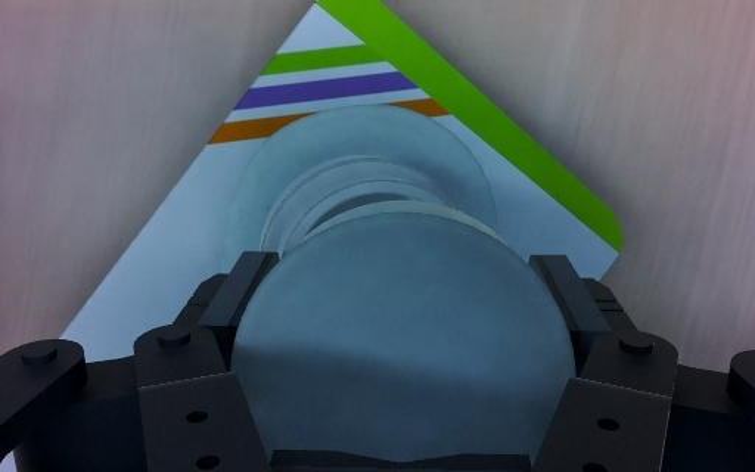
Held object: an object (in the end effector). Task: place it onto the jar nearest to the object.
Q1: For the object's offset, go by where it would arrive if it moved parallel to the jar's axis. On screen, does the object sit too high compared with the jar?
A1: No

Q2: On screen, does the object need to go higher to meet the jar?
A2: Yes

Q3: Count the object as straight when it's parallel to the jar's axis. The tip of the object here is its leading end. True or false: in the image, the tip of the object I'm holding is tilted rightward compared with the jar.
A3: True

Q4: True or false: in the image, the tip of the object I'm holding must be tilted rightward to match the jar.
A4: False

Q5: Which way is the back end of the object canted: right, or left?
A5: It's canted left.
